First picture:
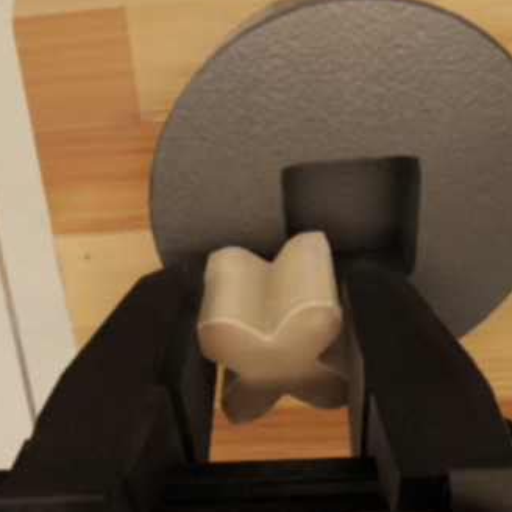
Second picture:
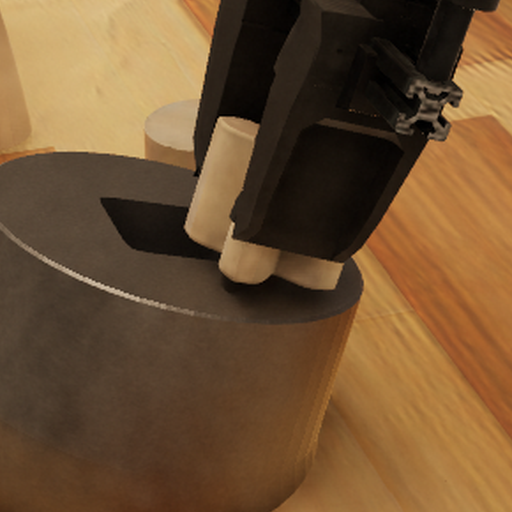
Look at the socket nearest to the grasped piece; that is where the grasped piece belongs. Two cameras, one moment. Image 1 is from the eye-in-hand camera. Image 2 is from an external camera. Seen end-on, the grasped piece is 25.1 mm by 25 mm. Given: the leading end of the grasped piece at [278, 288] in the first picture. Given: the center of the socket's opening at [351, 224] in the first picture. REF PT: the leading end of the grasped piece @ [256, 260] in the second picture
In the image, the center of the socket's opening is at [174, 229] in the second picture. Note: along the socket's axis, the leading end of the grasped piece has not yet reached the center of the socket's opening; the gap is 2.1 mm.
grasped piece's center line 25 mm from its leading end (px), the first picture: [277, 366]
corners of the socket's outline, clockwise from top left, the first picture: [278, 164], [423, 153], [414, 278], [288, 286]
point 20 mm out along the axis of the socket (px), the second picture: [198, 141]
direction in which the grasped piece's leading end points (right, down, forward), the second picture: [-0.28, 0.90, 0.32]
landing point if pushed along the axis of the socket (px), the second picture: [254, 270]
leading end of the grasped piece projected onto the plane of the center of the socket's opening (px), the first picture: [278, 283]
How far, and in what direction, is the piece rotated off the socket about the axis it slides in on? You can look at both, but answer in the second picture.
7.6 degrees counterclockwise
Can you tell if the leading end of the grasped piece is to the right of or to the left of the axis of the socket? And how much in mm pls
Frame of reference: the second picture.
right, 18 mm
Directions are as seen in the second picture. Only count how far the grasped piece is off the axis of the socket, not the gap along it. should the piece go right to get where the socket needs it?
no
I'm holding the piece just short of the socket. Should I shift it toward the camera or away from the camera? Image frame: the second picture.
I should shift it away from the camera.
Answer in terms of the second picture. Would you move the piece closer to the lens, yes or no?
No
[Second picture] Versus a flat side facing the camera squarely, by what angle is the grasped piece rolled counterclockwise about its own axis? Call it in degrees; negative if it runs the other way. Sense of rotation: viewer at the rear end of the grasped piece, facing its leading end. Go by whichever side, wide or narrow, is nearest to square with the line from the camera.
33.0
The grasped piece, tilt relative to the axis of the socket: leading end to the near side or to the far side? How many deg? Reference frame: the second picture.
near side, 0.4 degrees
